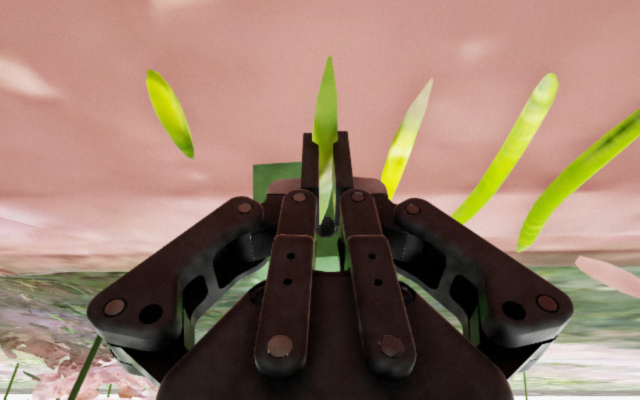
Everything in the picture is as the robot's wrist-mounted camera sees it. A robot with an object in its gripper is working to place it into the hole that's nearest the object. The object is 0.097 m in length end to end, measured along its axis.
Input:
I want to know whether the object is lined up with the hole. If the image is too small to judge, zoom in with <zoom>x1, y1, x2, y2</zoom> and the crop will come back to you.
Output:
<zoom>270, 170, 370, 270</zoom>
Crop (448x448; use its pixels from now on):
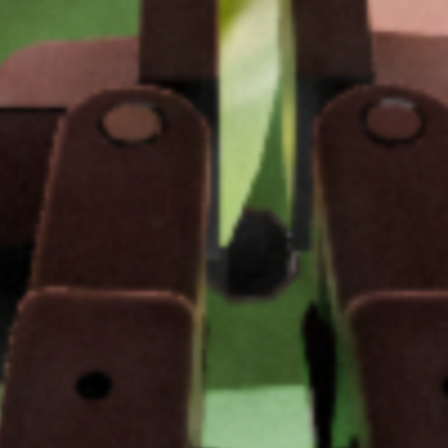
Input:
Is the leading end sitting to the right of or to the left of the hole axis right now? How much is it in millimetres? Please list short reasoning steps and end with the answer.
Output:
Leading end at (222, 244), hole at (247, 254)
Gap along the axis ≈ 1.9 mm
Pushed straight in, it lands at (222, 250)
Its miss has a component of 25.2 px to the left
Scale that way ≈ 8.34 px/mm
Offset = 25.2 / 8.34 = 3.0 mm
Answer: left, 3.0 mm
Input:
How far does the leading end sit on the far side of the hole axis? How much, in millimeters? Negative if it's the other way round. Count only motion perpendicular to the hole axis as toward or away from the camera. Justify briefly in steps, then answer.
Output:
Leading end at (222, 244), hole at (247, 254)
Gap along the axis ≈ 1.9 mm
Pushed straight in, it lands at (222, 250)
Its miss has a component of 2.8 px further from the camera
Scale that way ≈ 7.58 px/mm
Offset = 2.8 / 7.58 = 0.4 mm
Answer: 0.4
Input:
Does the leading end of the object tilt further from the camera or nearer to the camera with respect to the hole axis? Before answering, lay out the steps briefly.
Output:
If it were straight, the object would be seen about 25° from end-on
It's seen about 37° from end-on
Its rear end leans 37 - 25 = 12° further from the camera, so its leading end points nearer to the camera
Answer: nearer
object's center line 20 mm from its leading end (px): (228, 135)
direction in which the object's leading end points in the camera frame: [-0.03, 0.65, 0.76]
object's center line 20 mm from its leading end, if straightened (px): (223, 165)
